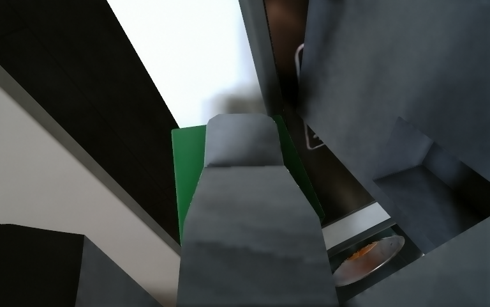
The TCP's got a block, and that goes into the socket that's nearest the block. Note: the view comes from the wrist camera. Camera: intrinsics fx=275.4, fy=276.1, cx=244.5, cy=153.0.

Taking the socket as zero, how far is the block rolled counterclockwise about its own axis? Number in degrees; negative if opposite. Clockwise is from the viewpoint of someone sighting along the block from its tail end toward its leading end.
-9
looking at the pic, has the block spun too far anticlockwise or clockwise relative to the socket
clockwise
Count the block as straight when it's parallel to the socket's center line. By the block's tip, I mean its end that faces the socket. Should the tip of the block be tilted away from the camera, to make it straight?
Yes
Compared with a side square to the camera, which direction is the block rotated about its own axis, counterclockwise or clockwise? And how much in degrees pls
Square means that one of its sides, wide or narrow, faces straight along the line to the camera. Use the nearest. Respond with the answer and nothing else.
Counterclockwise, 31 degrees
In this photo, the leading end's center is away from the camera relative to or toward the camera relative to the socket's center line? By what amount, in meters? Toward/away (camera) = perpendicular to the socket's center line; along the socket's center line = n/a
Away, 0.022 m
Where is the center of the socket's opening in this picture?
[434, 196]
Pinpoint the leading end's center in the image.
[292, 182]
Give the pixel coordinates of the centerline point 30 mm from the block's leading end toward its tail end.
[203, 198]
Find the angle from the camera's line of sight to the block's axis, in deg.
72 degrees
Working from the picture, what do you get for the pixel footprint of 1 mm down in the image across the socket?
4.0
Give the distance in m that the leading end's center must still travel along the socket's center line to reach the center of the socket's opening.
0.028 m
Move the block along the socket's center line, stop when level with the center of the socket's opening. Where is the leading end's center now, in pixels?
[362, 160]
